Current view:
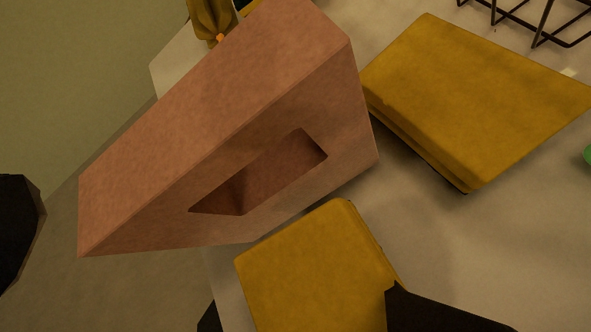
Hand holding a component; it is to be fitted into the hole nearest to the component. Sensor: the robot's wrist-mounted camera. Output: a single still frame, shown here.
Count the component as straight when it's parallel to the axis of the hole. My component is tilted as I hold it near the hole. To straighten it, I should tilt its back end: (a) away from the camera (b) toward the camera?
b
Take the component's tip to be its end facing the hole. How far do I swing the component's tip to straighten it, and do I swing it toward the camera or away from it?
4°, away from the camera
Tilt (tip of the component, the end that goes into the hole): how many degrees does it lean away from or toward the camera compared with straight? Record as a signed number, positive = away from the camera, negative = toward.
-4°
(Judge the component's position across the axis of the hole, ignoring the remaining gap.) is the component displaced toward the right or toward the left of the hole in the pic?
toward the right
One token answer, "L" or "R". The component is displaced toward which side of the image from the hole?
R
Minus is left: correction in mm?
-5.3 mm
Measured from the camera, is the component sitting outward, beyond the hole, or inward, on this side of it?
Outward
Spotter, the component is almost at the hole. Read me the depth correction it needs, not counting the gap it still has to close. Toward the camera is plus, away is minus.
+23.2 mm
